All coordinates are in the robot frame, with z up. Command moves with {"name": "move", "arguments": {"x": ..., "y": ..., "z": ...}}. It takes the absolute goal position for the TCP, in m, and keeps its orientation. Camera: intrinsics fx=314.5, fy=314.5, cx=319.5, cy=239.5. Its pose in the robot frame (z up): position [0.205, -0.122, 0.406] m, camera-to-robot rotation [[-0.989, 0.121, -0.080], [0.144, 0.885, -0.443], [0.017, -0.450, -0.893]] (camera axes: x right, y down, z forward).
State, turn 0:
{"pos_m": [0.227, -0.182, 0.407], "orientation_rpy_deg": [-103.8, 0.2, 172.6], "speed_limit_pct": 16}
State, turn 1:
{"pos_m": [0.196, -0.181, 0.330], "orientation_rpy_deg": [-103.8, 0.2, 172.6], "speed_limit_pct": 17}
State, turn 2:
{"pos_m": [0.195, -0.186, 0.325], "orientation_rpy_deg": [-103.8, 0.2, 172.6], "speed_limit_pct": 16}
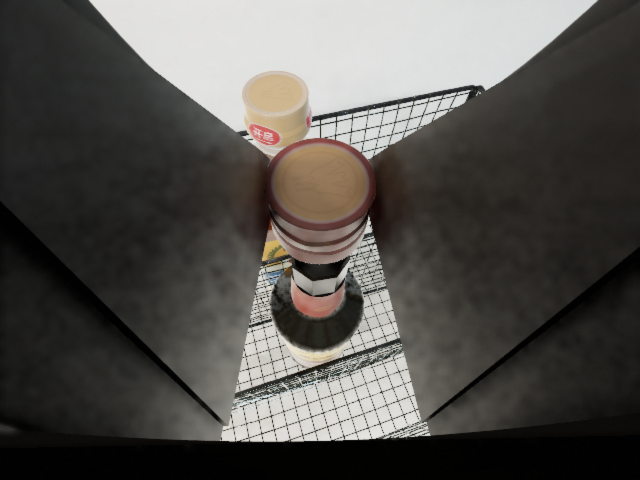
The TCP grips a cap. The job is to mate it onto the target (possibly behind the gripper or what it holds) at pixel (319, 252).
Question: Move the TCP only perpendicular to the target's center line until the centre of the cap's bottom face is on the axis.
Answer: {"name": "move", "arguments": {"x": 0.194, "y": -0.188, "z": 0.325}}

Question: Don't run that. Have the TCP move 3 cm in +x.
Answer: {"name": "move", "arguments": {"x": 0.225, "y": -0.186, "z": 0.325}}

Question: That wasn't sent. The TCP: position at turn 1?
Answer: [0.196, -0.181, 0.330]
